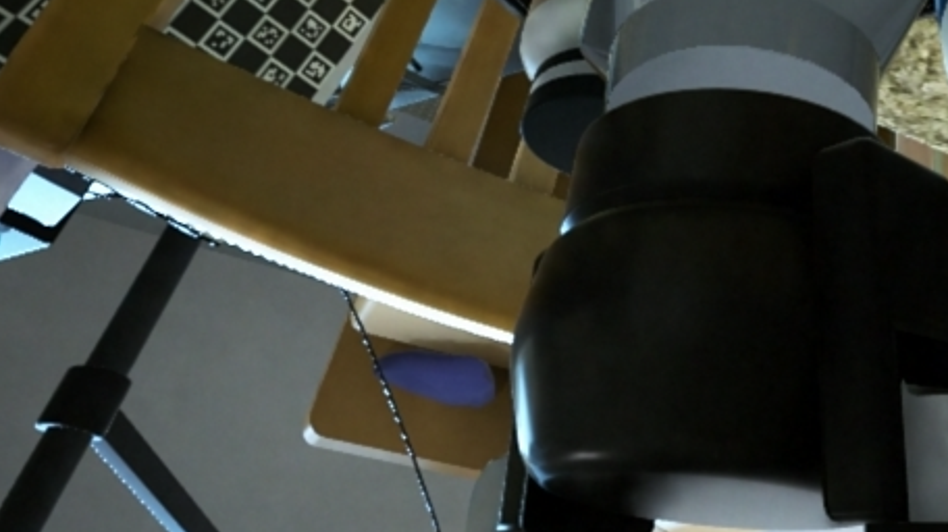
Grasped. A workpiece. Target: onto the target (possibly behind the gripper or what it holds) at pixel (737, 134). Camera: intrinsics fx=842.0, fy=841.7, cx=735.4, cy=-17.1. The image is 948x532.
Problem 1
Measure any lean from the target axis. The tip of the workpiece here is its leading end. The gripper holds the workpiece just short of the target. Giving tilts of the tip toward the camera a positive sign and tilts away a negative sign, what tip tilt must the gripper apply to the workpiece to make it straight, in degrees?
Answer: -4°
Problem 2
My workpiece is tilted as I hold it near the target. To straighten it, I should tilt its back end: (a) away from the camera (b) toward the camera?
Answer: b
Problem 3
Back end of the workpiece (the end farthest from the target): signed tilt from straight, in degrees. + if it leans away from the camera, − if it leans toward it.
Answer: 4°
